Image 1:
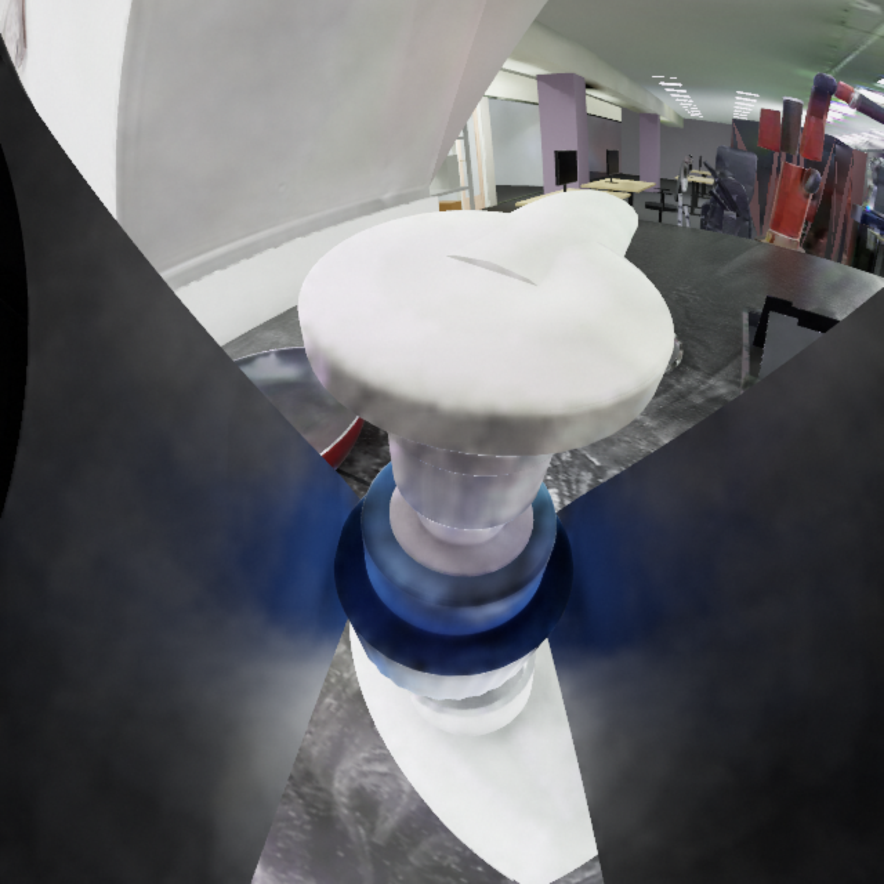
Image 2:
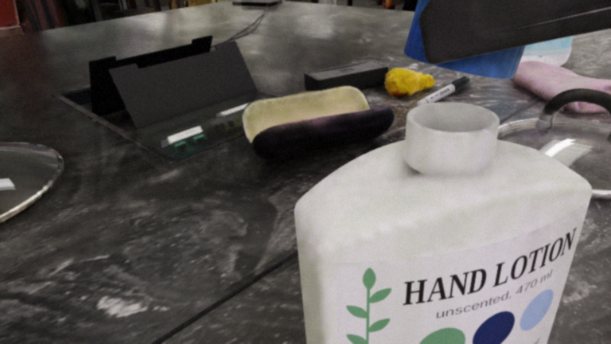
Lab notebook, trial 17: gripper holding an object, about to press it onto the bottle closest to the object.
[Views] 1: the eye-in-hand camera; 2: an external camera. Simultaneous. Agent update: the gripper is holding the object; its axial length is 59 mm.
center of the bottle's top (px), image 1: [466, 652]
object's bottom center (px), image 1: [449, 610]
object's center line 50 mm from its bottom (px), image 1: [480, 367]
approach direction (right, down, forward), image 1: [0.10, 0.79, 0.60]
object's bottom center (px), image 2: [456, 65]
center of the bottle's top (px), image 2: [452, 116]
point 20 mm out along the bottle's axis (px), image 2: [459, 48]
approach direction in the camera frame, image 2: [0.05, 0.88, 0.47]
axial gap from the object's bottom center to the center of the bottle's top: 16 mm
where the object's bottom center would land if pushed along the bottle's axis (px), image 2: [451, 118]
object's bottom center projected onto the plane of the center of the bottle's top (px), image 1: [456, 651]

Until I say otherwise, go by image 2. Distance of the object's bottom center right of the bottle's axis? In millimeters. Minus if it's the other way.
0

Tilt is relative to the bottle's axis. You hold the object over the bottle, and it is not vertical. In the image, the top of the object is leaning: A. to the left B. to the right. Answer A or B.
B

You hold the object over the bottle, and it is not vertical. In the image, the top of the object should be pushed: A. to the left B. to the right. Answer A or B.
A

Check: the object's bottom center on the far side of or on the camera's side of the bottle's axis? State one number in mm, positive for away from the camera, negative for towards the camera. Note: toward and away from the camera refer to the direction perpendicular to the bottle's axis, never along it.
-2

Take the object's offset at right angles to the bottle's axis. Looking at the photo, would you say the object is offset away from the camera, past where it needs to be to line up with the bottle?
No

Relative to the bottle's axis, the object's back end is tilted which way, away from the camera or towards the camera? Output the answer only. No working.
away

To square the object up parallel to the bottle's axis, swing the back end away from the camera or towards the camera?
towards

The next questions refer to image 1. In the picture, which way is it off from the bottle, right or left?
left

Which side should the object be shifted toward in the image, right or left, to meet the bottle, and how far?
Right, 2 mm

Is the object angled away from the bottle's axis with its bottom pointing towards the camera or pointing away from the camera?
away

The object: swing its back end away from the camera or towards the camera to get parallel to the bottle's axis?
away
